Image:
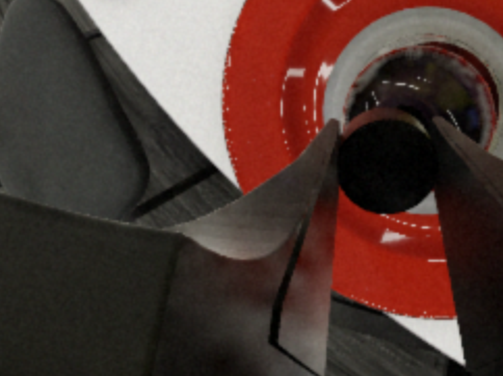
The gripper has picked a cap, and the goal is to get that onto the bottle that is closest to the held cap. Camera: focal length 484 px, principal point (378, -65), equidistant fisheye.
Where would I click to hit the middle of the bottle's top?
(402, 131)

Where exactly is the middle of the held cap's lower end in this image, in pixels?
(384, 150)

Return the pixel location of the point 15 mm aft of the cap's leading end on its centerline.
(387, 163)

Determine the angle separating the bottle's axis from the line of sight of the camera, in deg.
11

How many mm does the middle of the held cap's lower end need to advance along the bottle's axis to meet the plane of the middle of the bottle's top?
Can't tell exactly when looking along the axis: roughly 0 to 13 mm. A side view would help.

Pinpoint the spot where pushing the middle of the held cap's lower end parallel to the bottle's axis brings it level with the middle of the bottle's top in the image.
(389, 147)

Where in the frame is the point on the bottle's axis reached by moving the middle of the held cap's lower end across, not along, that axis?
(397, 133)

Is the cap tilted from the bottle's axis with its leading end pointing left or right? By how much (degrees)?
14° left

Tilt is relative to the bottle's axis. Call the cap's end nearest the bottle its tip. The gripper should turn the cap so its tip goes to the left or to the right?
So the tip goes to the right.

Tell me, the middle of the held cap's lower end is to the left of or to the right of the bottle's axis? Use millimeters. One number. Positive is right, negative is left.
-4.0

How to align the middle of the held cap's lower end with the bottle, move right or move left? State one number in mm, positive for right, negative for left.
4.0

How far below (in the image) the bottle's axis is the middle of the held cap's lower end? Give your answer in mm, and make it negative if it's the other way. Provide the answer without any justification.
5.2

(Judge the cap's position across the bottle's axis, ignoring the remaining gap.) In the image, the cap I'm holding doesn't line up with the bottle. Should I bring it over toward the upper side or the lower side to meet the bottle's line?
upper

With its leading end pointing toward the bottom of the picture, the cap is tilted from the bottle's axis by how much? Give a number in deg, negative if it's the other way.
-5

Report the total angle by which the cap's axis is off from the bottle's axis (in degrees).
15
